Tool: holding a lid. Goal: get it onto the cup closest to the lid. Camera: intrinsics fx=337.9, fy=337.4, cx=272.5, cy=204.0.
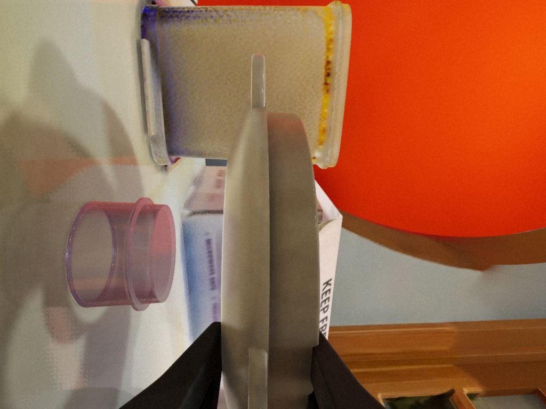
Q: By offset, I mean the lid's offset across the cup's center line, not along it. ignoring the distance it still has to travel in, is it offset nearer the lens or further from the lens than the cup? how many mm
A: further from the lens, 3.5 mm
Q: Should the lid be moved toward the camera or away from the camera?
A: toward the camera
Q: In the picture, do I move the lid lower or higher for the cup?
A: Move it higher in the picture.
